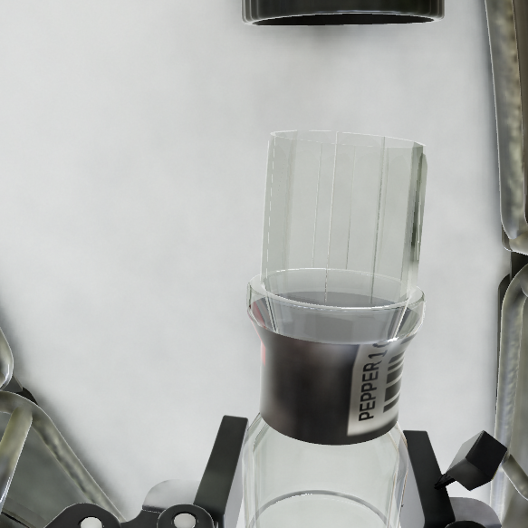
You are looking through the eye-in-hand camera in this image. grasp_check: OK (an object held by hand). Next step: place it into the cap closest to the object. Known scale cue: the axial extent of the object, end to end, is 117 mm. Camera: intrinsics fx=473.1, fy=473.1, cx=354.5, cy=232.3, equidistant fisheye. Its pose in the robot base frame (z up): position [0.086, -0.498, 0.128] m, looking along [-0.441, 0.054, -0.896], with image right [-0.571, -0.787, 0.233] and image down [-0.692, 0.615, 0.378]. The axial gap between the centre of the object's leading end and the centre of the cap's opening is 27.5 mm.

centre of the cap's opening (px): [343, 19]
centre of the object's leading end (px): [347, 138]
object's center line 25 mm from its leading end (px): [340, 244]
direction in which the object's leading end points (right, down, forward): [0.08, -0.99, -0.12]
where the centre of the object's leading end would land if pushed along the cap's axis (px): [345, 20]

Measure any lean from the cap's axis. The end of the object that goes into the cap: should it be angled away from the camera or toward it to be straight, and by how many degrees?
Toward the camera, 15.4°

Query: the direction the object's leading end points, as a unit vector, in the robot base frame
[0.70, -0.67, -0.25]

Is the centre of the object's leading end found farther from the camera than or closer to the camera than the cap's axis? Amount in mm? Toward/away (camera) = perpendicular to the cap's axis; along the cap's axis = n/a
Unclear from this view: somewhere between 0.0 mm and 16.0 mm farther. A closer look or another angle would help.

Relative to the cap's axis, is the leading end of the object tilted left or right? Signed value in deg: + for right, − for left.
5.5

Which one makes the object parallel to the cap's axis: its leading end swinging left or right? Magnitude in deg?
5.5 degrees left

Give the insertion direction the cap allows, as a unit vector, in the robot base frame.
[0.82, -0.58, -0.01]
